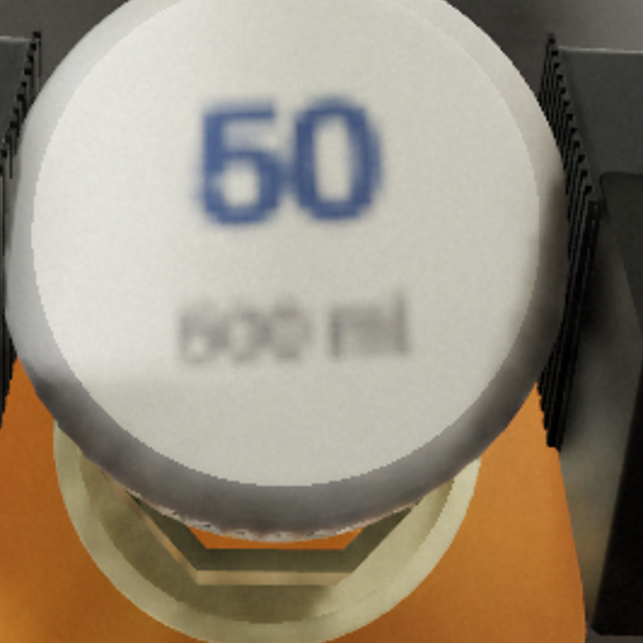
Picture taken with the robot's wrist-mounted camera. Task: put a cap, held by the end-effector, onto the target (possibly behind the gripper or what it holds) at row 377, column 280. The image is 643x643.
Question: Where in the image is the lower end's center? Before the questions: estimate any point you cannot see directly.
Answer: [282, 278]

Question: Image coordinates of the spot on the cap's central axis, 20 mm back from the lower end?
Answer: [288, 221]

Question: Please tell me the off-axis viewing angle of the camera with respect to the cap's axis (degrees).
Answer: 8.8°

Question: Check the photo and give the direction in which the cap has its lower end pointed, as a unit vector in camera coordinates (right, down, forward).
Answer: [-0.07, 0.36, 0.93]

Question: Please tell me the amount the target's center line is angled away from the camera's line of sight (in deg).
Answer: 9.0°

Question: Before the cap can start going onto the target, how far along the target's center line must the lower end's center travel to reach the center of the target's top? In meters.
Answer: Can't tell exactly when looking along the axis: roughly 0.003 to 0.017 m. A side view would settle it.

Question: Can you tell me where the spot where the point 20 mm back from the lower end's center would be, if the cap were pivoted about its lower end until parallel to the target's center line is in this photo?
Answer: [297, 201]

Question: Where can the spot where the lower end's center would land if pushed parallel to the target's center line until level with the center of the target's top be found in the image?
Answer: [277, 303]

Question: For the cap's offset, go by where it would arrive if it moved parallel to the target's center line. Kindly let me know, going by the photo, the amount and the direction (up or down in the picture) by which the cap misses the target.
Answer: Up, 5 mm

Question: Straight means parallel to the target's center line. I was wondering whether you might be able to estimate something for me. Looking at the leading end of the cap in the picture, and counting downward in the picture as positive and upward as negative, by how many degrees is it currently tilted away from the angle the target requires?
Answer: -3.1°

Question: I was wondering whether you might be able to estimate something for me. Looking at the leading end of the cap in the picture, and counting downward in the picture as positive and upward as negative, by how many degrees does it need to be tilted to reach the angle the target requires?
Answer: +3.1°
